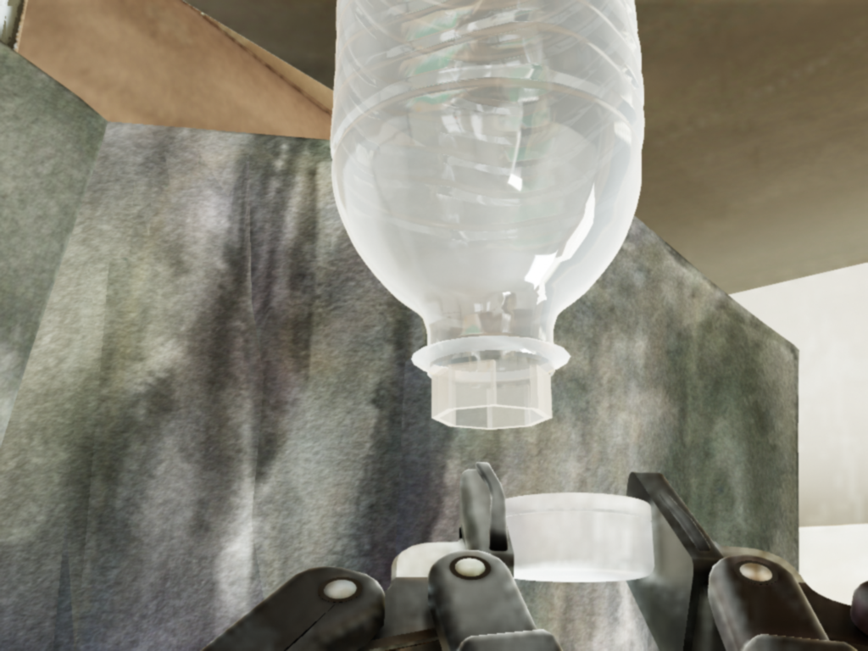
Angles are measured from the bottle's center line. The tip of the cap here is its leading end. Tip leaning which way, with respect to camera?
Away from the camera.

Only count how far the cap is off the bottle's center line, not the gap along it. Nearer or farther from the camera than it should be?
nearer

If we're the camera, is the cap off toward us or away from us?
toward us

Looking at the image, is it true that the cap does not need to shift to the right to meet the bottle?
Yes

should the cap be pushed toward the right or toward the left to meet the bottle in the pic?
toward the left

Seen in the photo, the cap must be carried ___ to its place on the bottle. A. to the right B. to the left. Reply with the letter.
B
